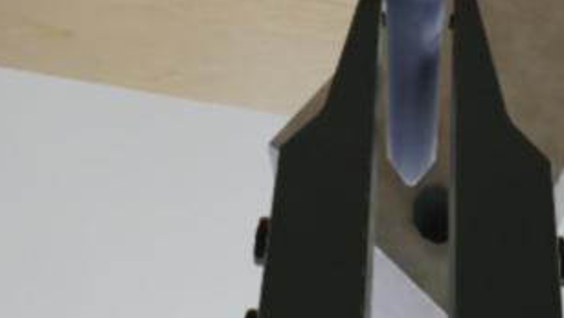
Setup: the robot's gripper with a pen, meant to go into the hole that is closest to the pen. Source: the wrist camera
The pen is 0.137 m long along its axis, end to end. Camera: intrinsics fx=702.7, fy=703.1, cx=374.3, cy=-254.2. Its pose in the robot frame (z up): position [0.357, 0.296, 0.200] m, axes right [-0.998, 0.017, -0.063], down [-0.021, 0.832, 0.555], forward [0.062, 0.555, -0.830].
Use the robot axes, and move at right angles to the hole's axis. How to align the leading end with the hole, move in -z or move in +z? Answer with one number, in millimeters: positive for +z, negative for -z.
2
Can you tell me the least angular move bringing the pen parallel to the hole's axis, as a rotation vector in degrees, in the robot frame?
[-1, 0, 0]
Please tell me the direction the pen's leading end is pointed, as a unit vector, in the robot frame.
[0.00, 1.00, 0.01]
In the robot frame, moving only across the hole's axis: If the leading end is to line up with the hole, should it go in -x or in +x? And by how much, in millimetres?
-x, 7 mm
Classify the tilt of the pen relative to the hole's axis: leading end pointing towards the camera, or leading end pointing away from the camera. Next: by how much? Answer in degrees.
Towards, 1 degree
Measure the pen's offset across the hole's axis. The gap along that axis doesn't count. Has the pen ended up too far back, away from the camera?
Yes
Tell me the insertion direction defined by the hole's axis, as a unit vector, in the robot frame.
[0.00, 1.00, 0.00]
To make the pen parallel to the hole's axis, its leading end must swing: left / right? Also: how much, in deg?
0 degrees
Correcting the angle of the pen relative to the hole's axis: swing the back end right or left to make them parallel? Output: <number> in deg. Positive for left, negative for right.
0
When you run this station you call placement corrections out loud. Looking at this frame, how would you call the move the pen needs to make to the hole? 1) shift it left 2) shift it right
2
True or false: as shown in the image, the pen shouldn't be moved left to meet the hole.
True
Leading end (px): [410, 178]
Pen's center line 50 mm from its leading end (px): [413, 47]
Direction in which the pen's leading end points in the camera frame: [0.02, 0.84, 0.55]
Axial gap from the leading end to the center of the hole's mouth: 12 mm
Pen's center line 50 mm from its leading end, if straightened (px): [413, 50]
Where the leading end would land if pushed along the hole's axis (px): [410, 202]
